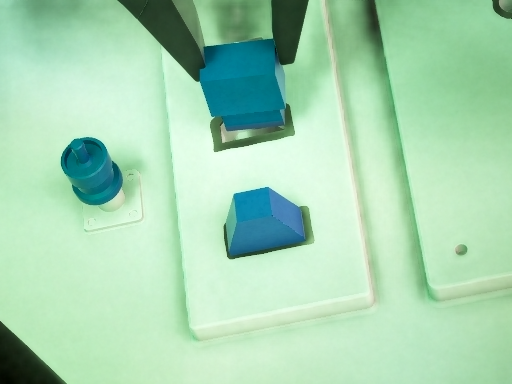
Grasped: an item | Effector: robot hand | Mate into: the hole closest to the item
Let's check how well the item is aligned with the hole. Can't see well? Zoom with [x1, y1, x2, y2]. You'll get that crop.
[190, 20, 330, 160]
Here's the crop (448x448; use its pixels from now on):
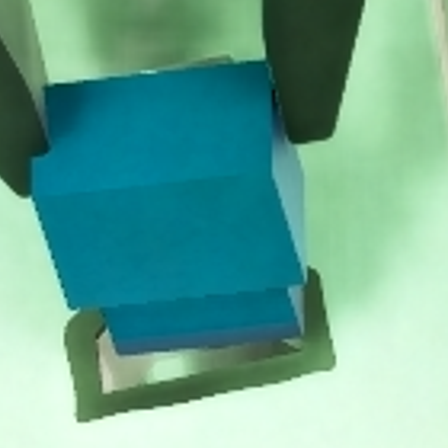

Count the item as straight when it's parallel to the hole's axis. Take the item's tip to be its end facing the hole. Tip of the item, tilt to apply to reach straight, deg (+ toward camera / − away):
-3.3°

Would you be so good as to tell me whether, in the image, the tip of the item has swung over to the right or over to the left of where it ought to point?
It has swung 2.0° over to the left.

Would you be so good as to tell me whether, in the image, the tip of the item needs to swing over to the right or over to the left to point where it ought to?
It needs to swing 2.0° over to the right.

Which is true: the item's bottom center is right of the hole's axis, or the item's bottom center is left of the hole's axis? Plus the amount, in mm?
Right, 2 mm

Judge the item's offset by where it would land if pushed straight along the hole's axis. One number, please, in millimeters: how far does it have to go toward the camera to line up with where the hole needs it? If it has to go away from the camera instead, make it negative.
-1 mm

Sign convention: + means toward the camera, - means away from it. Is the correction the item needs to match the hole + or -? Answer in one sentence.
The correction is -.

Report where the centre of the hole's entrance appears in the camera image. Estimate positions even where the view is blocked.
(196, 326)

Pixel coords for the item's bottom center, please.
(210, 311)

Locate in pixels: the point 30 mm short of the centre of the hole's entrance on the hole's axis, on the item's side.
(123, 138)

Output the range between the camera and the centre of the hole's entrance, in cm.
48.9 cm

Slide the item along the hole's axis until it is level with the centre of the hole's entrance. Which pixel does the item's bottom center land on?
(215, 325)

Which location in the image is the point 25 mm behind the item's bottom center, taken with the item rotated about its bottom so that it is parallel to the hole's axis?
(150, 154)
